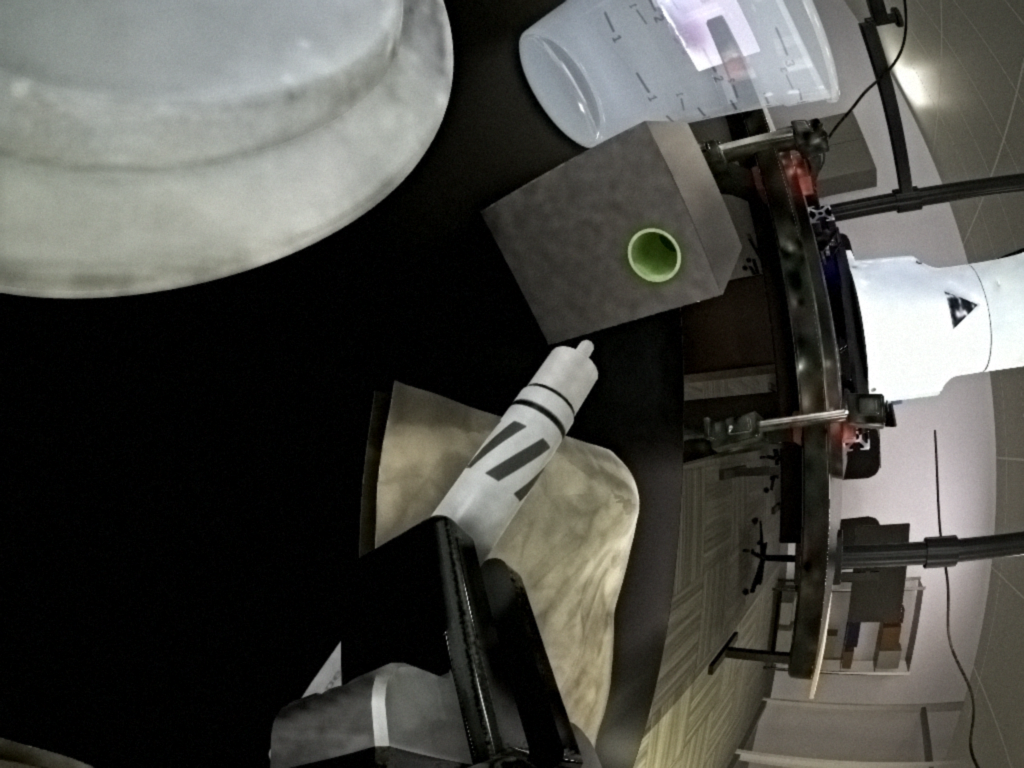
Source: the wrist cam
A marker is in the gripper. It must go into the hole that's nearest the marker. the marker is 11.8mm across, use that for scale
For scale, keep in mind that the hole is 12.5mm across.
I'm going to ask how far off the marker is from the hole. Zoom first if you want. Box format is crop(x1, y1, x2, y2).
crop(370, 230, 720, 580)
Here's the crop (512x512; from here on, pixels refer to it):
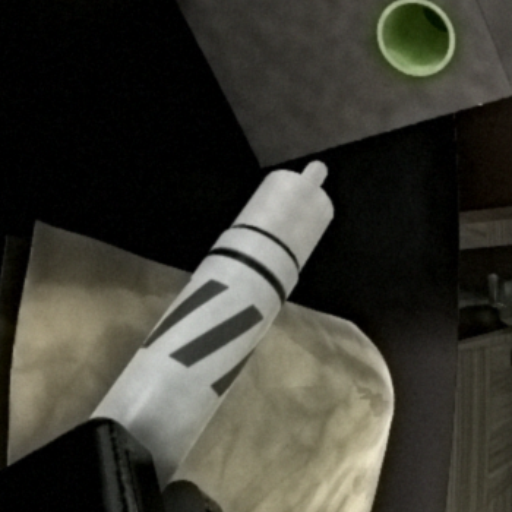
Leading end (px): (321, 164)
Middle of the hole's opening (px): (415, 37)
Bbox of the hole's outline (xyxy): [382, 2, 449, 70]
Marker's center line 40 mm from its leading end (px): (170, 389)
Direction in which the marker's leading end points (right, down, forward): [0.53, -0.71, 0.46]
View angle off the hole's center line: 23°
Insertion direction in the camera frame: [0.53, -0.49, 0.69]
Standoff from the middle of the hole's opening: 31.1 mm
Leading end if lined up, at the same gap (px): (352, 97)
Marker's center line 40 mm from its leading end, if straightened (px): (163, 329)
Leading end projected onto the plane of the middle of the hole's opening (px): (388, 92)

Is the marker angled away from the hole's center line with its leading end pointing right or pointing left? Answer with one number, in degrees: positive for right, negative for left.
1

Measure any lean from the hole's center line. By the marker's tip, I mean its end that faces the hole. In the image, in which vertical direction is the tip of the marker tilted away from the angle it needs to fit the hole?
Up

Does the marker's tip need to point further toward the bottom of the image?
Yes

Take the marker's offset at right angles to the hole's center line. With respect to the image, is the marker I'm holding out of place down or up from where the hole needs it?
down

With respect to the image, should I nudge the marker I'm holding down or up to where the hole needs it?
up
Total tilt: 18°
